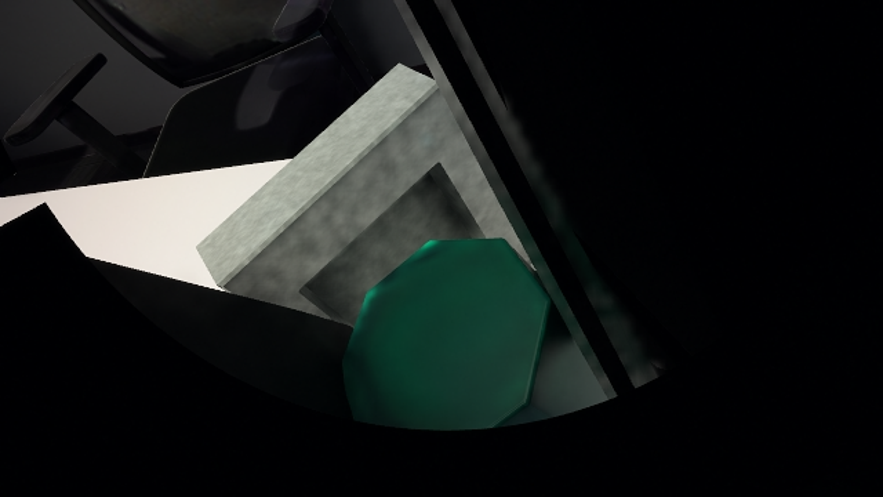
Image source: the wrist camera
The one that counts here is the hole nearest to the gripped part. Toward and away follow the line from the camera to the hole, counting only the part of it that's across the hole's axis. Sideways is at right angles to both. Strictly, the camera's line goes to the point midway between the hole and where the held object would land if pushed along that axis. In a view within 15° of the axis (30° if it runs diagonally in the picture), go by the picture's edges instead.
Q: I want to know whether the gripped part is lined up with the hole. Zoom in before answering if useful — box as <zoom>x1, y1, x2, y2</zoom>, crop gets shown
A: <zoom>140, 30, 580, 470</zoom>
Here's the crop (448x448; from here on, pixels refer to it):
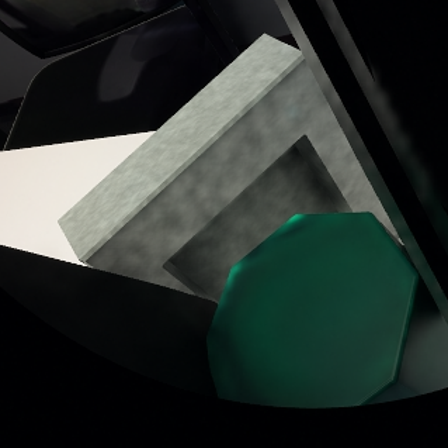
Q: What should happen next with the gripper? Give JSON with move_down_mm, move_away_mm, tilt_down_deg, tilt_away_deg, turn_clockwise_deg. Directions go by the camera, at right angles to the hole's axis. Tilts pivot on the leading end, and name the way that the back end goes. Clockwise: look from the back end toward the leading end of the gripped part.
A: {"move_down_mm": 0.9, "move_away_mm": 0.4, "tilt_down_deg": -14, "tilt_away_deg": 3, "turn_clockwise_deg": 9}
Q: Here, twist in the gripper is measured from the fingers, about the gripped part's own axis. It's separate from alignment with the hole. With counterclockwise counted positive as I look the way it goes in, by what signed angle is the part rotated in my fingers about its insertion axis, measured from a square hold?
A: 8°
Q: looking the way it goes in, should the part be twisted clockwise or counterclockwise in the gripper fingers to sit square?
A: clockwise
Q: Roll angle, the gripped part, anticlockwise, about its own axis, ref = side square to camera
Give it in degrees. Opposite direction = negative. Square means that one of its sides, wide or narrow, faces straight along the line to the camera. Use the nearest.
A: 16
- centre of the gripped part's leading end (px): (319, 282)
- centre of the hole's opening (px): (280, 250)
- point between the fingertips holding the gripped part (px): (310, 281)
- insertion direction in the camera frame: [-0.57, -0.48, 0.66]
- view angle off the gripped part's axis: 52 deg
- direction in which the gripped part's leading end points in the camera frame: [-0.37, -0.62, 0.69]
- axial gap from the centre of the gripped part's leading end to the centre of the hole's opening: 14 mm
